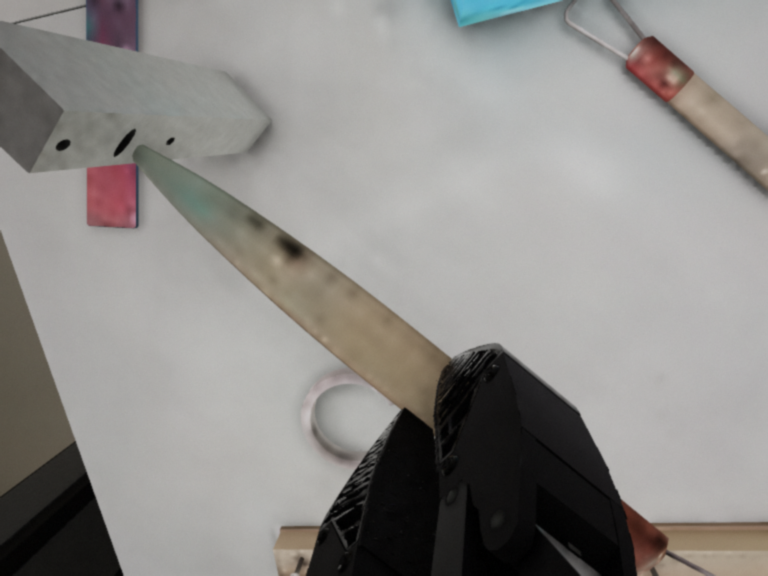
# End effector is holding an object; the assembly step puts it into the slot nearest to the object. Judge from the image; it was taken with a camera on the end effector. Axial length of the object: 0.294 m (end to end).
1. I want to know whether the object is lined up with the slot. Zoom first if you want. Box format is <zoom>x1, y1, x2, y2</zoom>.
<zoom>50, 100, 250, 300</zoom>
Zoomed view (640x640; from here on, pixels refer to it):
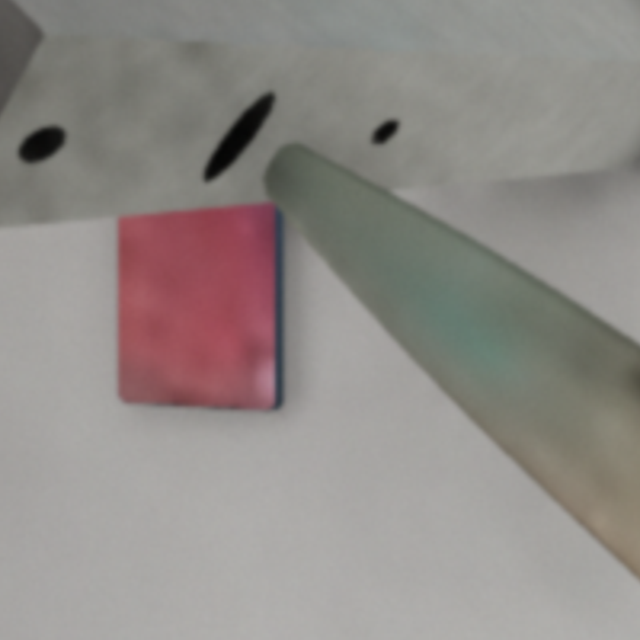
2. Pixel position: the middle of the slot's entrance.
(239, 137)
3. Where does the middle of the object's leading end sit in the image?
(273, 162)
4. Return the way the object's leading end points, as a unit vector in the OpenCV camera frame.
[-0.77, -0.63, -0.10]
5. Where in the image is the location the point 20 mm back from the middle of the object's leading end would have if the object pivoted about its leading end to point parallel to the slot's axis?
(413, 301)
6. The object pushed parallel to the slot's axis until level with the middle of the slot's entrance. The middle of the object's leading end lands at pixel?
(235, 125)
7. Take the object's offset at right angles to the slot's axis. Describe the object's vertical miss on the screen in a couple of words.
Too far up
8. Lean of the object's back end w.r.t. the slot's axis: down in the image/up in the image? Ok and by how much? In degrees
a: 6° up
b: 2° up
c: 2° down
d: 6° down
a
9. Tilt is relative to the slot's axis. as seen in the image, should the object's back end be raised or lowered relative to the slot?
it should be lowered.
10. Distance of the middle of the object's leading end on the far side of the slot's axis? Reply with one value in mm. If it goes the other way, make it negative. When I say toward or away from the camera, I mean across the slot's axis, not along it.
-2.3
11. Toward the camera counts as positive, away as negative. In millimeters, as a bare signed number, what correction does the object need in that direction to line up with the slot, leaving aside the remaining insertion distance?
-2.3
